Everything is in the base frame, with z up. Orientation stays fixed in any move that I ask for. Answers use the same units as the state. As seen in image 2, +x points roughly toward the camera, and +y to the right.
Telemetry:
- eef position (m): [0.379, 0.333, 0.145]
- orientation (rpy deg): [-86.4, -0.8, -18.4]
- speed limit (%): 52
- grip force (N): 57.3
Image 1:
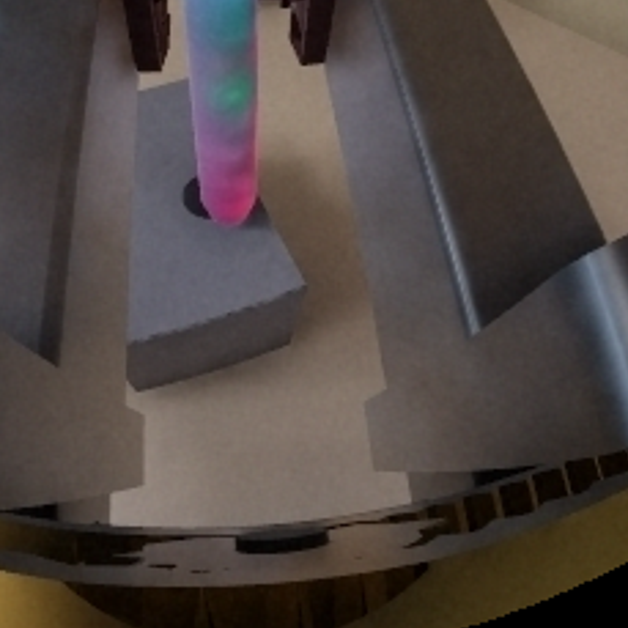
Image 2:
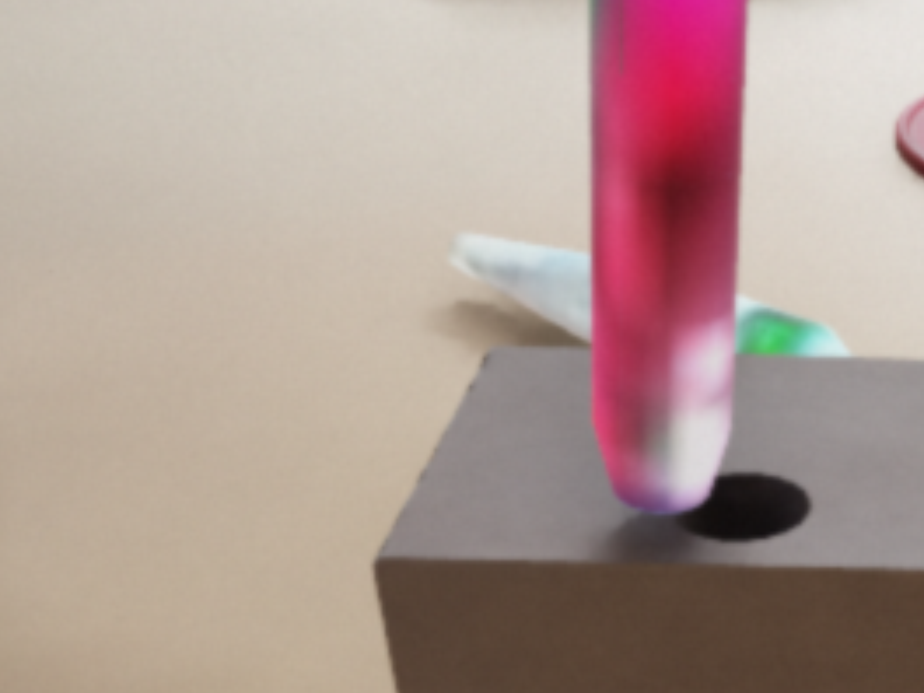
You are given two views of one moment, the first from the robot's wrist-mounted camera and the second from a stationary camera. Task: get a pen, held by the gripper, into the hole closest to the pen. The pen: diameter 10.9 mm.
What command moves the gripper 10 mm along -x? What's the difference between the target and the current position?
[-0.010, 0.000, 0.000]

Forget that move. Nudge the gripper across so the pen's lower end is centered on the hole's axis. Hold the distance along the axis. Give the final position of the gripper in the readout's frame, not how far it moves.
[0.377, 0.339, 0.145]
